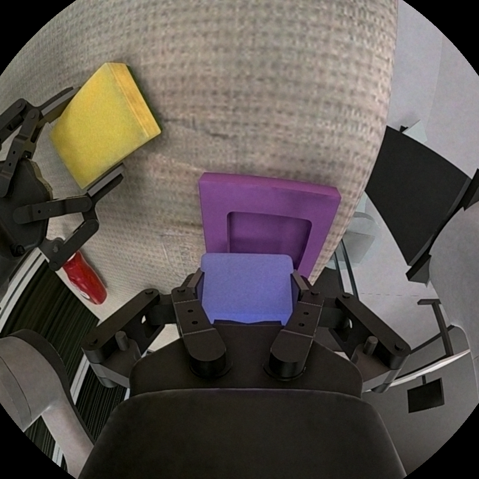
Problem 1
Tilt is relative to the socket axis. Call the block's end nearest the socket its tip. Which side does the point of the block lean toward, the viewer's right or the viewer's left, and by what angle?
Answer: The viewer's left, 6°
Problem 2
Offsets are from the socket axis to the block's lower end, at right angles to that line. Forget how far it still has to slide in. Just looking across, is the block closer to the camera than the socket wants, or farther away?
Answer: farther away
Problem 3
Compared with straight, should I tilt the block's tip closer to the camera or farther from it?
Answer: Farther from the camera.
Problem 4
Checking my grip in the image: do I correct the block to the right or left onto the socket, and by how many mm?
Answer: Right, 15.7 mm
